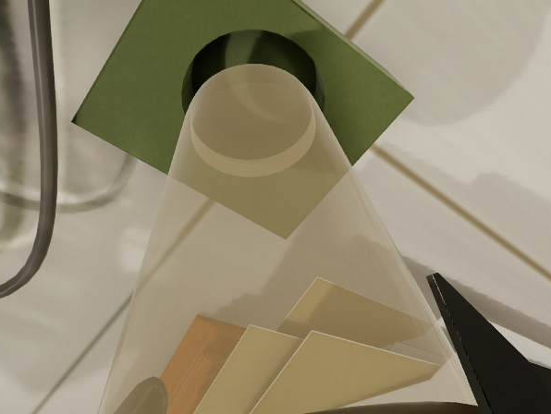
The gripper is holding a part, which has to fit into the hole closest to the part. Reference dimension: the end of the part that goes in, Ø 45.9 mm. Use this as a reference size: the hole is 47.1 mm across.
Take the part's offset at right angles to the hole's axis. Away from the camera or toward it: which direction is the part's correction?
Toward the camera.
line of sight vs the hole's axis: 20 degrees
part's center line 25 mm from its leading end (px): (259, 172)

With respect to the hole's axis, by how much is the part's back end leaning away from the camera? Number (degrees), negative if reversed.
16

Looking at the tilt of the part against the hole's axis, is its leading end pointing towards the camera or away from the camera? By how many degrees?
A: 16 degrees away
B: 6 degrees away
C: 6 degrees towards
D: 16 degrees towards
D

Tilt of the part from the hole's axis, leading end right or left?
left

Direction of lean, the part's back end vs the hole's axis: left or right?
right
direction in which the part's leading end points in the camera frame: [-0.15, -0.68, 0.72]
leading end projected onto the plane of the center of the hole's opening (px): (253, 110)
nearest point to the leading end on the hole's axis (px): (254, 108)
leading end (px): (252, 116)
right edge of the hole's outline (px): (324, 104)
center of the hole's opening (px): (254, 102)
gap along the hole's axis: 6 mm
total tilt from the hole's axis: 17 degrees
